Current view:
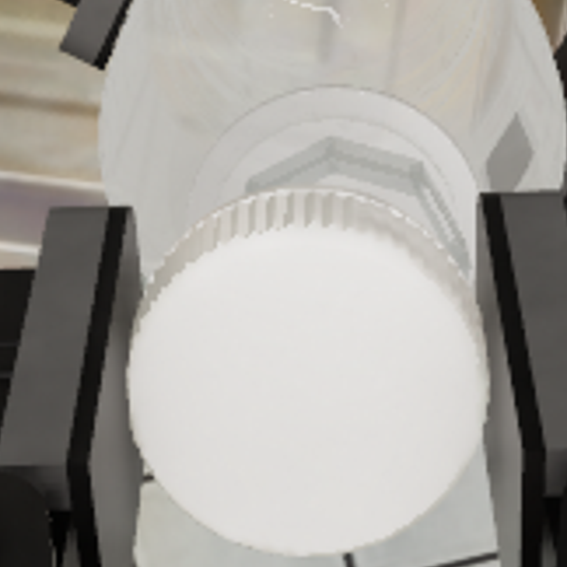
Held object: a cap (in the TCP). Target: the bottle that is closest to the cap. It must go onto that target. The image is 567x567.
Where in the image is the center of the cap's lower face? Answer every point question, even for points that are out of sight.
(308, 344)

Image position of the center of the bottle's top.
(345, 277)

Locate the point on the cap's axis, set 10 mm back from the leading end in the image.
(307, 390)

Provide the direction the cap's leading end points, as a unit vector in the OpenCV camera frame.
[0.03, -0.34, 0.94]

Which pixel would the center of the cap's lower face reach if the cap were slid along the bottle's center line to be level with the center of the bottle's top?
(309, 252)

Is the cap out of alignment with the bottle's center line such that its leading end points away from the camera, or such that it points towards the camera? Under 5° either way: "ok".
ok

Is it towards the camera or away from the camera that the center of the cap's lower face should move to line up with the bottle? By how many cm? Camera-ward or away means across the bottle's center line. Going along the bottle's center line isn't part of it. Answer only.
Away, 0.26 cm

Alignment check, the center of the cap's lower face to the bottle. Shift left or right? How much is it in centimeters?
Right, 0.34 cm

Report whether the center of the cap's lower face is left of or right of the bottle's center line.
Left
